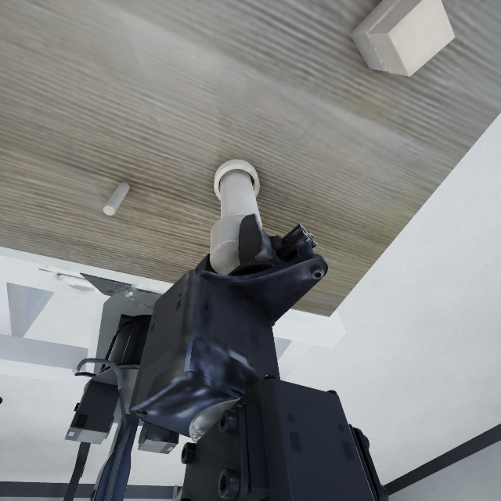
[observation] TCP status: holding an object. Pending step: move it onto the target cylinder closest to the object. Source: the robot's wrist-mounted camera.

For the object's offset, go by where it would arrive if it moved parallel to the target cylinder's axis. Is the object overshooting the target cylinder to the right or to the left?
left
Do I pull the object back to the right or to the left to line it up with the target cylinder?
right
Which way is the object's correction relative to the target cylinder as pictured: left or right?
Right
